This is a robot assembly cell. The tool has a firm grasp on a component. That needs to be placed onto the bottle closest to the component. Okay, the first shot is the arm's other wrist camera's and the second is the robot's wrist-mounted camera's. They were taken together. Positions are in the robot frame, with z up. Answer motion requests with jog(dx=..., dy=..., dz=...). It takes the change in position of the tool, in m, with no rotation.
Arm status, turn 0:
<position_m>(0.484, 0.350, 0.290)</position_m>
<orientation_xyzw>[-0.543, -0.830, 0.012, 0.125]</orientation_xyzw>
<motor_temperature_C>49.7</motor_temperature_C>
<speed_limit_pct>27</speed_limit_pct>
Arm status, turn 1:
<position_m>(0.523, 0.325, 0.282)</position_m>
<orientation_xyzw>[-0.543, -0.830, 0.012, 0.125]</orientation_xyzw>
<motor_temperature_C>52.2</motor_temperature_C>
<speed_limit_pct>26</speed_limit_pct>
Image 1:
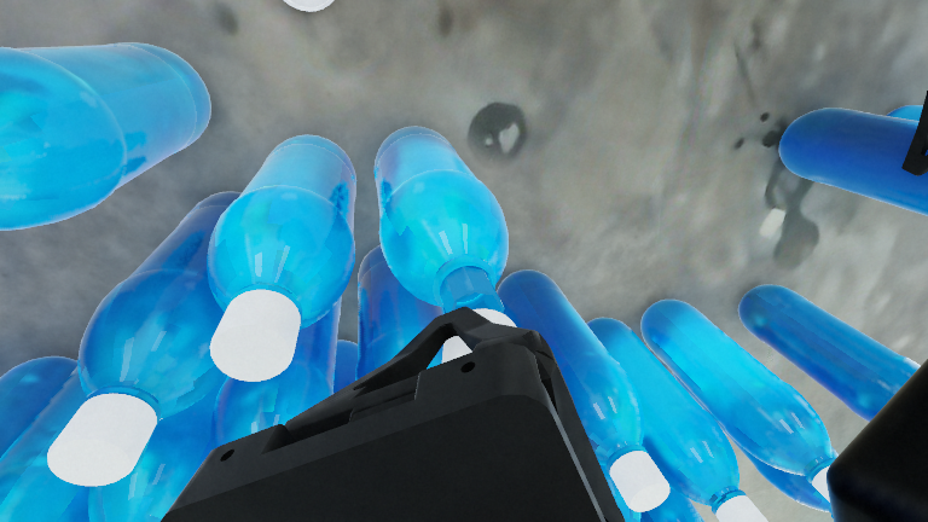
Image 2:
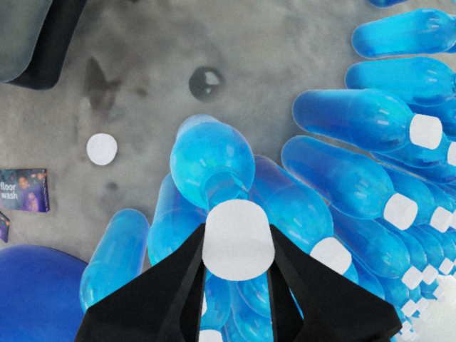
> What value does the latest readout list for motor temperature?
52.2 C
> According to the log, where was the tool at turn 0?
(0.484, 0.350, 0.290)
